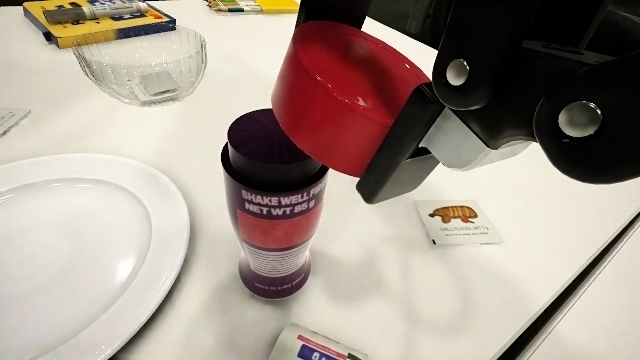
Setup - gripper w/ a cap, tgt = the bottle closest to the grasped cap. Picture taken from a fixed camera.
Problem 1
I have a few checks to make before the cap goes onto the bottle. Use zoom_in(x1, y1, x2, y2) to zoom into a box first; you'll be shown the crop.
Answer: zoom_in(170, 0, 530, 360)
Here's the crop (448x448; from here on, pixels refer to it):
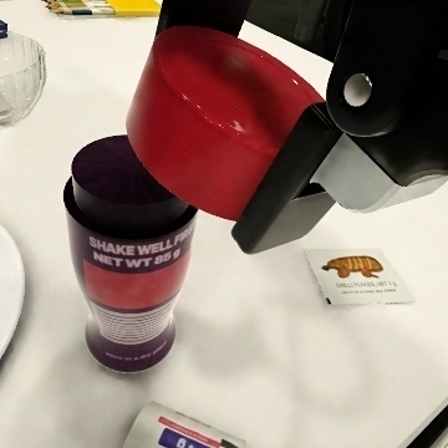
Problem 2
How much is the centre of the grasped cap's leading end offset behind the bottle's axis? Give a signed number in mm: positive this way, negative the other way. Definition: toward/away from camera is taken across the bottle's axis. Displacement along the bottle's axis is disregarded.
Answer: -23.7
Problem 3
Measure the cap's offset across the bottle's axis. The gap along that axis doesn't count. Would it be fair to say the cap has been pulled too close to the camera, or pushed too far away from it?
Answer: pulled
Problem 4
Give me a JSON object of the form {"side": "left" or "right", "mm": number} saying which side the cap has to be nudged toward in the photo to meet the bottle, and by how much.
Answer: {"side": "left", "mm": 24.1}
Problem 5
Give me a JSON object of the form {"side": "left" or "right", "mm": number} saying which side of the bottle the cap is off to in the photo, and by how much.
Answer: {"side": "right", "mm": 24.1}
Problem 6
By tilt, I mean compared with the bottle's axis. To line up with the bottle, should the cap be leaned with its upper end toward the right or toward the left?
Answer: Its upper end should be leaned toward the left.
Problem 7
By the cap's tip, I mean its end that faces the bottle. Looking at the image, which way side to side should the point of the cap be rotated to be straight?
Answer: Right
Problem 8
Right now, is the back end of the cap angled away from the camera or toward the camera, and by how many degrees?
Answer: Toward the camera, 5 degrees
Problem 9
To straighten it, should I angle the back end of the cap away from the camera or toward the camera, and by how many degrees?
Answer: Away from the camera, 5 degrees
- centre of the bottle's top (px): [134, 165]
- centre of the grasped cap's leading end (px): [216, 150]
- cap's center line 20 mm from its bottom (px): [255, 85]
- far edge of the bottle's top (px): [140, 134]
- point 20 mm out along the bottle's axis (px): [134, 112]
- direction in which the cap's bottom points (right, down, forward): [-0.39, 0.61, 0.69]
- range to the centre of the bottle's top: 13.6 cm
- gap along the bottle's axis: 23.9 mm
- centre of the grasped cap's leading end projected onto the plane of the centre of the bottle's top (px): [203, 217]
